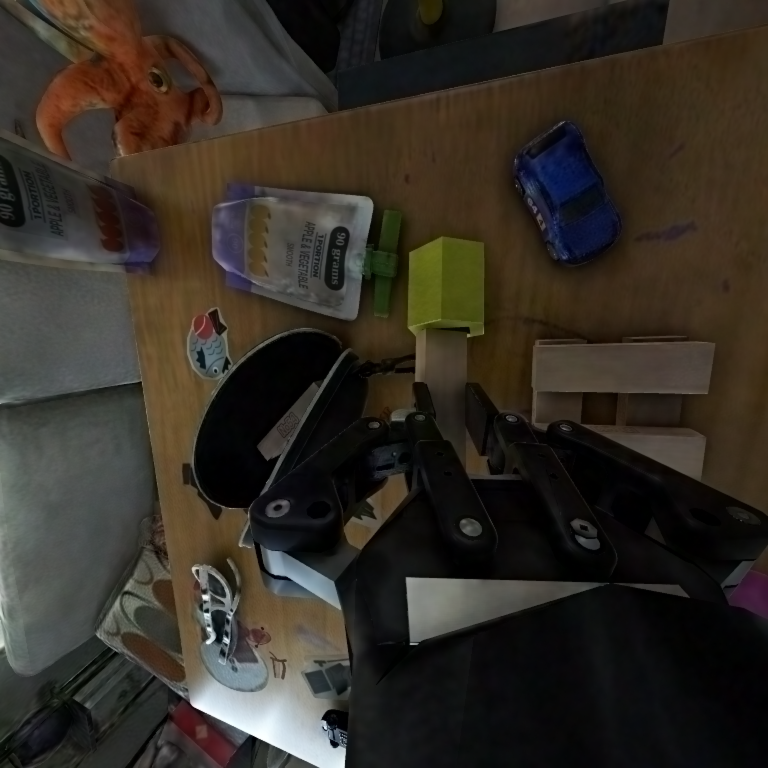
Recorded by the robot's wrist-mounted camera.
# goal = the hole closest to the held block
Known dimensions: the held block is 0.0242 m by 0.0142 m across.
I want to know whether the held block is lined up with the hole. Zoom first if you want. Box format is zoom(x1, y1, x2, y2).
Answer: zoom(360, 260, 540, 440)
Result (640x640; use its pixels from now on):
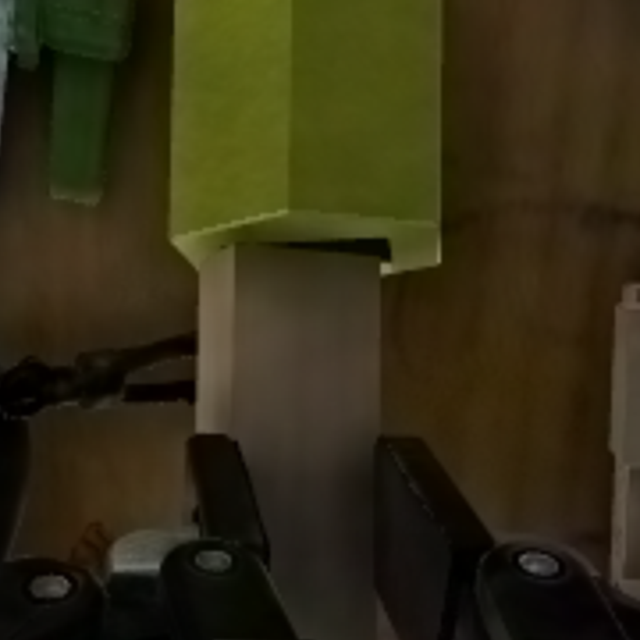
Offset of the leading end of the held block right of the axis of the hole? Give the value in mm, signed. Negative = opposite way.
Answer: -3.0
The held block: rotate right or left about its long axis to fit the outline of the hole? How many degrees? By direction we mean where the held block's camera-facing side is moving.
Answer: Left, 34°
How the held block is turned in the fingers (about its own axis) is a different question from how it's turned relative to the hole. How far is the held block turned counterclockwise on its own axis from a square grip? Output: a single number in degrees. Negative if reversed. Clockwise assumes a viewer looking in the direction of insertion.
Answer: -16
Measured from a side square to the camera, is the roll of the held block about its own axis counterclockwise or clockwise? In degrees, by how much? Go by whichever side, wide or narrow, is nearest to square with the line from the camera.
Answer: Clockwise, 26°
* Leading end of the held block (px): (288, 258)
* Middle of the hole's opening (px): (308, 253)
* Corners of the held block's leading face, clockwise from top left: (198, 261), (234, 241), (381, 255), (336, 274)
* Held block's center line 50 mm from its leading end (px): (283, 582)
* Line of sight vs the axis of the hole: 76°
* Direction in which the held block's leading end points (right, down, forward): [0.02, -1.00, 0.06]
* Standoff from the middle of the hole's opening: 1.4 mm
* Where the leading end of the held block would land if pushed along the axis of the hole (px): (288, 250)
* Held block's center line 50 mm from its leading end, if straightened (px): (283, 582)
